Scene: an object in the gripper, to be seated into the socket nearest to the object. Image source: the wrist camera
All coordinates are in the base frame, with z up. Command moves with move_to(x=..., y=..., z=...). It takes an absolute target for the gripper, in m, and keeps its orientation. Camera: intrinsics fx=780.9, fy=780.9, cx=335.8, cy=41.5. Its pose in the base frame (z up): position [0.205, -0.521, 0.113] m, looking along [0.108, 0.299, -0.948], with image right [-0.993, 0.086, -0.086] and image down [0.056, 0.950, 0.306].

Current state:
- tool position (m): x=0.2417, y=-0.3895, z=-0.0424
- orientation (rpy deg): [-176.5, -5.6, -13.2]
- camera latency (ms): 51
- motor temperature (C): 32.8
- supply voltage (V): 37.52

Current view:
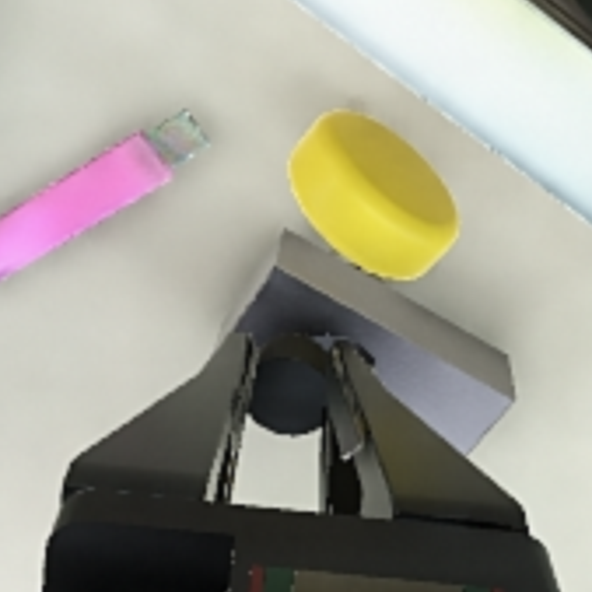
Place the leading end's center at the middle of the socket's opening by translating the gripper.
move_to(x=0.2329, y=-0.3846, z=-0.0452)
